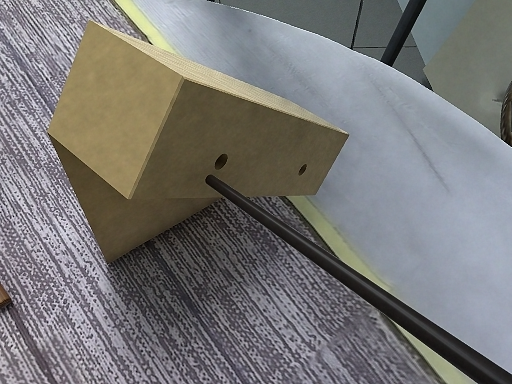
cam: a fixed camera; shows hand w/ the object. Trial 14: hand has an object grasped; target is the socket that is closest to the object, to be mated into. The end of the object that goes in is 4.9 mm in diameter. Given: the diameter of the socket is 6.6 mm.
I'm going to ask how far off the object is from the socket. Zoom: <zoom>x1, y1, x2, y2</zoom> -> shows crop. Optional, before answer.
<zoom>140, 100, 270, 230</zoom>
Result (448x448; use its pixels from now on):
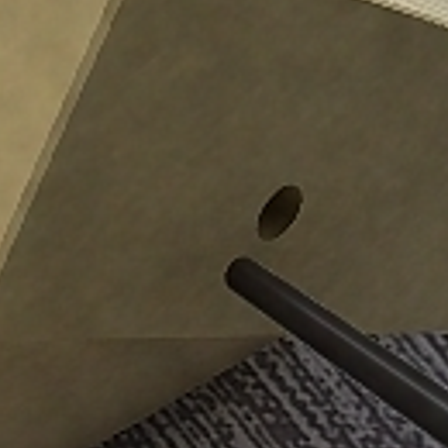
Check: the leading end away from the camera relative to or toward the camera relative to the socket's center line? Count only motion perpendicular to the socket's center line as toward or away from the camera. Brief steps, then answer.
Leading end at [234, 269], socket at [279, 212]
Gap along the axis ≈ 4.5 mm
Pushed straight in, it lands at [202, 246]
Its miss has a component of 44.1 px toward the camera
Scale that way ≈ 5.19 px/mm
Offset = 44.1 / 5.19 = 8.5 mm
Answer: Toward
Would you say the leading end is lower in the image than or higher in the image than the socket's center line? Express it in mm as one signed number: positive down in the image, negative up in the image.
7.2
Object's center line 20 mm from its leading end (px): [389, 377]
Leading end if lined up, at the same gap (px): [311, 234]
